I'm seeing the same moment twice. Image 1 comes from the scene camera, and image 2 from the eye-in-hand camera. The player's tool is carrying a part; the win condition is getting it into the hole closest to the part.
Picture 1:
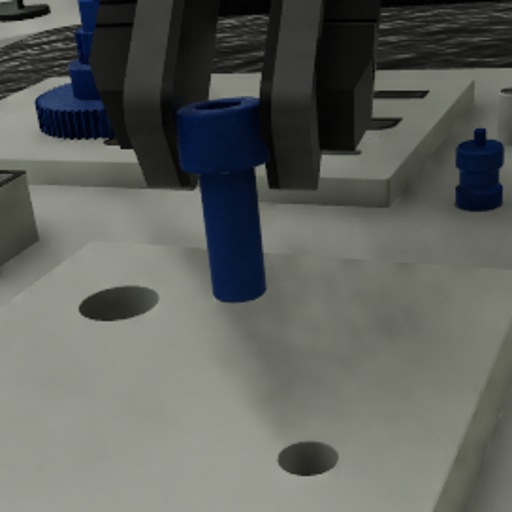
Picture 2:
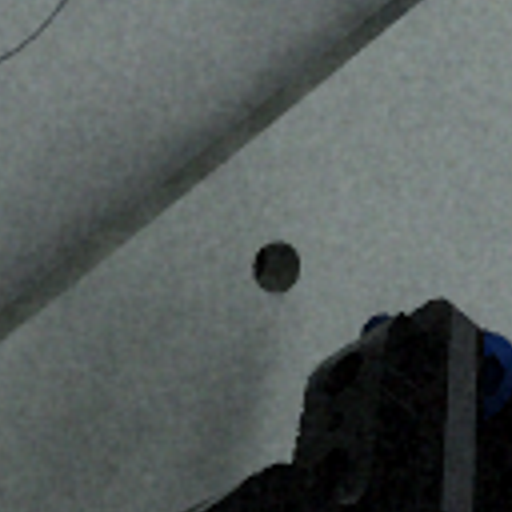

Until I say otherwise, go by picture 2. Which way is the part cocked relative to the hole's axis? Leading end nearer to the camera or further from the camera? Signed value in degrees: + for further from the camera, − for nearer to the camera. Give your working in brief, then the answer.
Leading end at (379, 336)
20 mm back along its center line: (456, 366)
If it were straight, that would be at (461, 354)
The difference has a component of 2.1 px nearer to the camera
At about 5.55 px/mm, that's 2.1 / 5.55 = 0.4 mm
Its tail end leans asin(0.4 / 20) = 1° that way, so its leading end points further from the camera
=> +1

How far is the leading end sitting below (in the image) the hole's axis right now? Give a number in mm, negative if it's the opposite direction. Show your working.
Leading end at (379, 336), hole at (277, 267)
Gap along the axis ≈ 24.8 mm
Pushed straight in, it lands at (297, 318)
Its miss has a component of 45.5 px toward the bottom of the picture
Scale that way ≈ 5.78 px/mm
Offset = 45.5 / 5.78 = 7.9 mm
=> +7.9

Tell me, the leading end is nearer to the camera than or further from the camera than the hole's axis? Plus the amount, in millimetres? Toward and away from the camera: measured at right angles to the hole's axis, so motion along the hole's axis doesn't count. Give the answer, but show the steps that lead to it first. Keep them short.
Picture 2: leading end at (379, 336), hole at (277, 267)
Picture 1: leading end at (240, 294), hole at (308, 457)
Let g be the gap along the axis, d the offset away from picture 2's camera, and s the offset downward in picture 2
s ≈ 7.9 mm
In picture 2 it looks 17.2 mm out along the axis: 0.5 g + 0.87 d - 0.03 s = 17.2
In picture 1 it looks 23.8 mm out along the axis: 0.83 g - 0.17 d + 0.54 s = 23.8
Solving: g = 24.7 mm, d = 5.8 mm
=> further, 5.8 mm

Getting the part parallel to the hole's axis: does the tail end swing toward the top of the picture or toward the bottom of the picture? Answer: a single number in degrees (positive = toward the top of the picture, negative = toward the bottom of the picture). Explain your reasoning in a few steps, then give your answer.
Leading end at (379, 336)
20 mm back along its center line: (456, 366)
If it were straight, that would be at (461, 354)
The difference has a component of 12.9 px toward the bottom of the picture
At about 7.06 px/mm, that's 12.9 / 7.06 = 1.8 mm
Its tail end leans asin(1.8 / 20) = 5° that way, so its leading end points toward the top of the picture
=> +5
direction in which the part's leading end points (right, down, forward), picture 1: [0.12, 0.92, 0.38]
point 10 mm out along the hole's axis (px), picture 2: (307, 272)
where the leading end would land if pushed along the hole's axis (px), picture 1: (255, 439)

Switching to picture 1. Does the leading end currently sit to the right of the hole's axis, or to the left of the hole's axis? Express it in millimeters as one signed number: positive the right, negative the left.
-7.8

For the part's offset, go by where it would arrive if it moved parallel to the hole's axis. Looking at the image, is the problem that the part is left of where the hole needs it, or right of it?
It's left of it.

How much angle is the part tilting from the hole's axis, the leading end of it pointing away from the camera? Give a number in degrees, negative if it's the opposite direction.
-5

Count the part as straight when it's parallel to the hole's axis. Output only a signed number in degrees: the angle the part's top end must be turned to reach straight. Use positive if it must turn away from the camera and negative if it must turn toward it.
-5

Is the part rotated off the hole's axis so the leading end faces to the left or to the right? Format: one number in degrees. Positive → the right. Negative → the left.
0

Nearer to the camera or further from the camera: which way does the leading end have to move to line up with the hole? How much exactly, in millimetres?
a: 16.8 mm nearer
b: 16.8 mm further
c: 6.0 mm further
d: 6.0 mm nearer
d

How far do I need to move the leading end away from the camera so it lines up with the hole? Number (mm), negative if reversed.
-6.0
